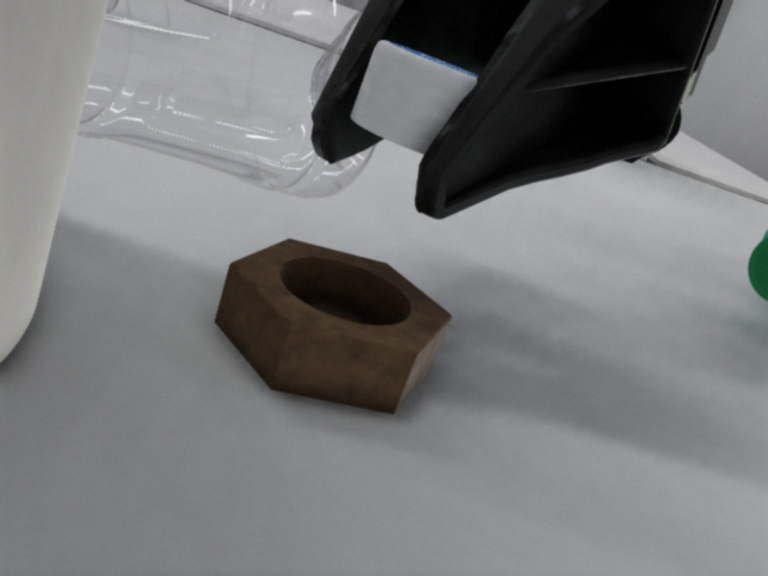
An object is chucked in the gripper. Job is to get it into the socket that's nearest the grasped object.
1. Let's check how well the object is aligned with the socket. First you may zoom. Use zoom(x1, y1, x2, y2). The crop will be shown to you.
zoom(190, 0, 590, 400)
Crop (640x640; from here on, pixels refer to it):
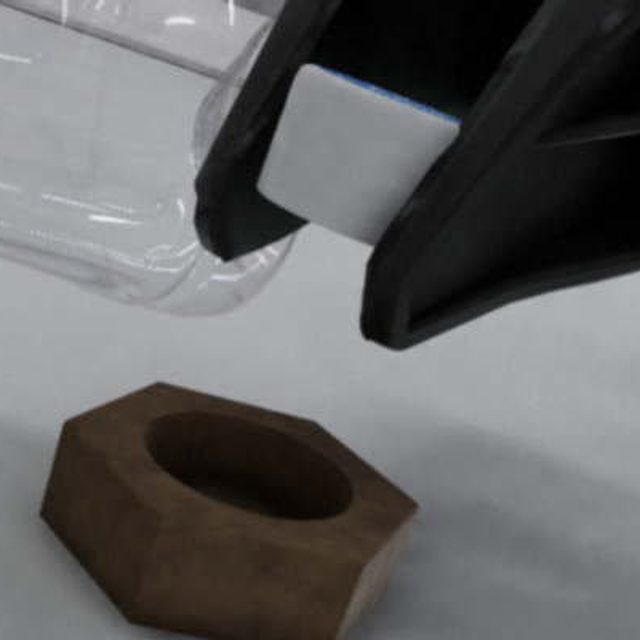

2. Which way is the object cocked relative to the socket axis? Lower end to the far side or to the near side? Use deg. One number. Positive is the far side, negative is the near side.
-3

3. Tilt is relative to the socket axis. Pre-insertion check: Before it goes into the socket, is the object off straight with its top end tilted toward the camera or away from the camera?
Its top end is tilted 3° away from the camera.

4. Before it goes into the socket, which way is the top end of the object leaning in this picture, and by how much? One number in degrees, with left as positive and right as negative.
-2°

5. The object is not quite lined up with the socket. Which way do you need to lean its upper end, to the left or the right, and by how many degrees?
To the left, 2°

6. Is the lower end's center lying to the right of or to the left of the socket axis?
right

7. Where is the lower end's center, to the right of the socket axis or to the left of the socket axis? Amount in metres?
right, 0.003 m

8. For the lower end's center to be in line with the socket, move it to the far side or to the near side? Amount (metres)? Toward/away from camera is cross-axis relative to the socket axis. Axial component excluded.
near side, 0.016 m
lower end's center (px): [353, 222]
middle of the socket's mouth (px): [250, 462]
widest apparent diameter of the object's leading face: 206 px
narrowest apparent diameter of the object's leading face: 29 px
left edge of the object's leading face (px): [256, 185]
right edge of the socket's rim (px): [353, 498]
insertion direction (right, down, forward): [-0.31, 0.87, 0.38]
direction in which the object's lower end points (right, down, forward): [-0.35, 0.88, 0.33]
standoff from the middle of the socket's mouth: 0.034 m
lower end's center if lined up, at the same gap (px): [326, 237]
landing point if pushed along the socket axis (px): [281, 430]
